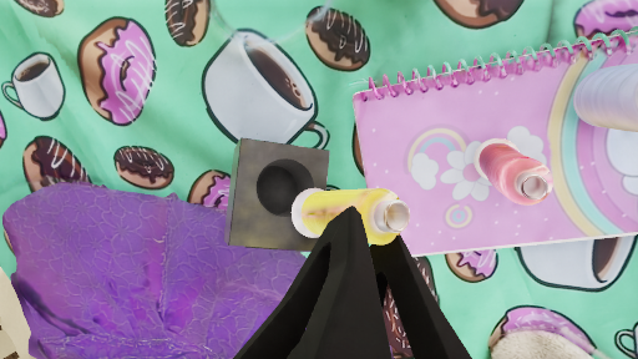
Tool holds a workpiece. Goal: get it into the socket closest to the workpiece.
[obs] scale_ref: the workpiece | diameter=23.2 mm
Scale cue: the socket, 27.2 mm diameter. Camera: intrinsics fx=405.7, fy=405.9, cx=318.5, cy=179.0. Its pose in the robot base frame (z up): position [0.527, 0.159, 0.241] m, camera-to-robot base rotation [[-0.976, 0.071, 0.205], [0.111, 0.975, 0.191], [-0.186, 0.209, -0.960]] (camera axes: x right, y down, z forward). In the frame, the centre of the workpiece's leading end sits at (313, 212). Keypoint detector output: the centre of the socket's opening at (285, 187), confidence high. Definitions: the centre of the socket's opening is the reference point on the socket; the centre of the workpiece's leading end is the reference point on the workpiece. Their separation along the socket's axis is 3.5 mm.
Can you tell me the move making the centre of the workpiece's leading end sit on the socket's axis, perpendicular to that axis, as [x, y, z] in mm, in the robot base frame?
[10.4, -13.3, 2.4]

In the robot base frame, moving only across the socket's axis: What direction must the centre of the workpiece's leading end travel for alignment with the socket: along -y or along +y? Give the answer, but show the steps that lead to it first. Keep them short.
Move right ≈ -12.5 mm, along [-0.88, 0.18, -0.44]
Move down in the image ≈ -11.6 mm, along [0.06, 0.96, 0.27]
y: -12.5 × 0.18 + -11.6 × 0.96 = -13.4 mm
So: -y

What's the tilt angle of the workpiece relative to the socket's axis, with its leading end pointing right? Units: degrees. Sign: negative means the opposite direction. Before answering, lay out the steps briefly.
Leading end at (313, 212)
50 mm back along its center line: (374, 216)
If it were straight, that would be at (352, 215)
The difference has a component of 23.0 px right
At about 2.67 px/mm, that's 23.0 / 2.67 = 8.6 mm
Its tail end leans asin(8.6 / 50) = 10° that way, so its leading end points left
So: -10

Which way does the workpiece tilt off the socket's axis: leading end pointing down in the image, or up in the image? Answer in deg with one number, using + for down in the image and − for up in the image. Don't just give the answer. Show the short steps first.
Leading end at (313, 212)
50 mm back along its center line: (374, 216)
If it were straight, that would be at (352, 215)
The difference has a component of 1.0 px down in the image
At about 2.89 px/mm, that's 1.0 / 2.89 = 0.3 mm
Its tail end leans asin(0.3 / 50) = 0° that way
So: 0

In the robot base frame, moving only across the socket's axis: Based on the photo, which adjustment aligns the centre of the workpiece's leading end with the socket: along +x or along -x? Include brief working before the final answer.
Move right ≈ -12.5 mm, along [-0.88, 0.18, -0.44]
Move down in the image ≈ -11.6 mm, along [0.06, 0.96, 0.27]
x: -12.5 × -0.88 + -11.6 × 0.06 = 10.3 mm
So: +x

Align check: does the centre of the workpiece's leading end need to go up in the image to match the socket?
yes

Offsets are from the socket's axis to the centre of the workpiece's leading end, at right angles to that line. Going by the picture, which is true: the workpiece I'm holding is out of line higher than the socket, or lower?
lower

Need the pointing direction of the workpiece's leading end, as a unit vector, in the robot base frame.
[0.62, 0.17, -0.77]
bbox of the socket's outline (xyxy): [256, 158, 314, 216]
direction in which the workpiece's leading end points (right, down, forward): [-0.44, 0.05, 0.90]
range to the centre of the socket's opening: 18.9 cm
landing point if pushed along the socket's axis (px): (311, 212)
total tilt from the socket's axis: 10°
